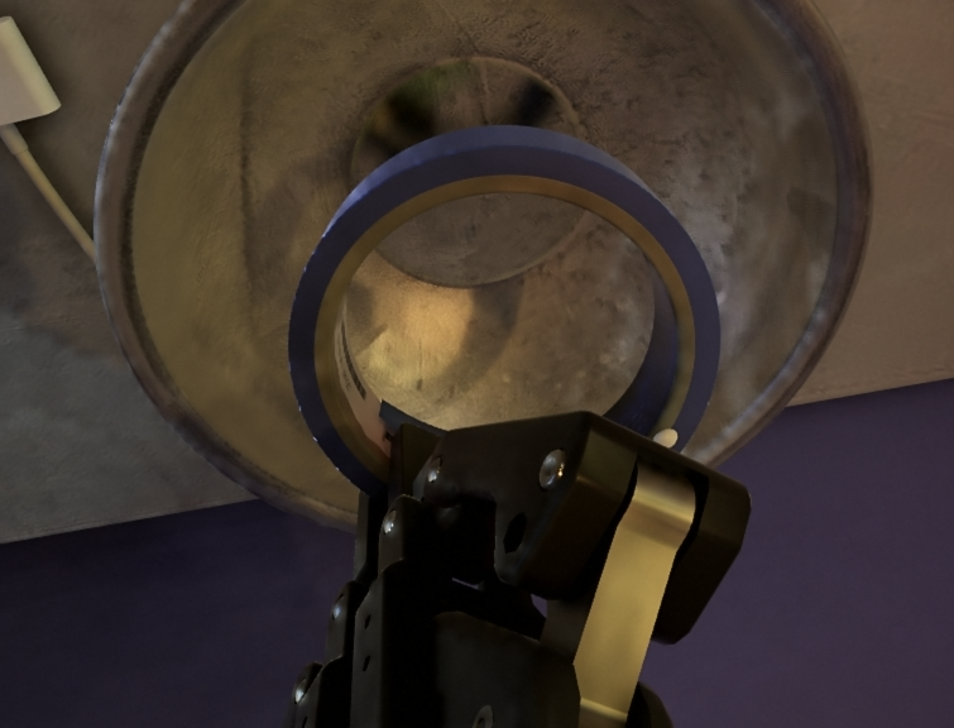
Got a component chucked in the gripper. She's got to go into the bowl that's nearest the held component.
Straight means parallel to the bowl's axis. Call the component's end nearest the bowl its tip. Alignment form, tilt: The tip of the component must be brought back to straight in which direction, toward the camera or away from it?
The tip must be brought back 12° toward the camera.

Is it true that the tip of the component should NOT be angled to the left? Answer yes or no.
no

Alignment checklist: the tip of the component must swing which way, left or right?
left

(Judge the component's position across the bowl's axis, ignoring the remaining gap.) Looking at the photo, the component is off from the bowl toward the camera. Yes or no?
Yes

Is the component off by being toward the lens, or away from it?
Toward the lens, 3.9 mm.

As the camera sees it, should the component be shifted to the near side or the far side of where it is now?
the far side
